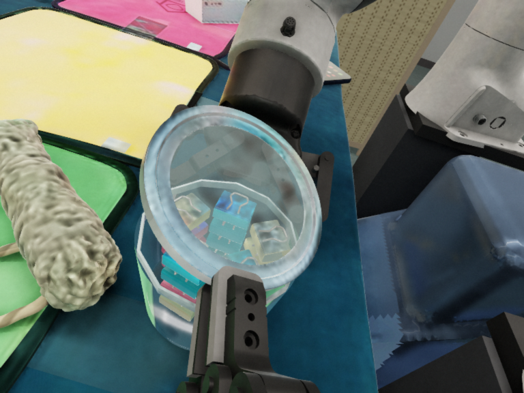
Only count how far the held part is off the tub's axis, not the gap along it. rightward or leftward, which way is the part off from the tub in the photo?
rightward

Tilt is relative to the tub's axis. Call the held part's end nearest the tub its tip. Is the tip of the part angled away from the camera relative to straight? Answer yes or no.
yes

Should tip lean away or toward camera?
toward

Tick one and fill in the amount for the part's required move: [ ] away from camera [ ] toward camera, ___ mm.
Toward camera, 5.0 mm

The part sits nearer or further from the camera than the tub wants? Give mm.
Further, 5.0 mm.

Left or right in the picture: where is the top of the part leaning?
Right

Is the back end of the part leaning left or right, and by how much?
Right, 20°

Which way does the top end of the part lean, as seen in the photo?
Right
